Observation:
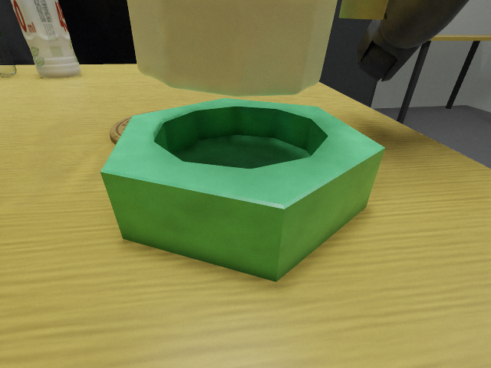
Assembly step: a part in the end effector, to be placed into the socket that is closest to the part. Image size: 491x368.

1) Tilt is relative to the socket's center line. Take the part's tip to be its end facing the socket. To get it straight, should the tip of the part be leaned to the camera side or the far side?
Lean it 2° to the camera side.

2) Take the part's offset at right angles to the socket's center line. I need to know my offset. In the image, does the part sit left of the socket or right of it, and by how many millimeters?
Left of it, 4.9 mm

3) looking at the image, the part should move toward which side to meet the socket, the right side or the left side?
the right side

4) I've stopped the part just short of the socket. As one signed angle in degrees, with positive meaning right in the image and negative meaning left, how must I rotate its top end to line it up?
-4°

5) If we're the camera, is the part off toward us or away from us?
away from us
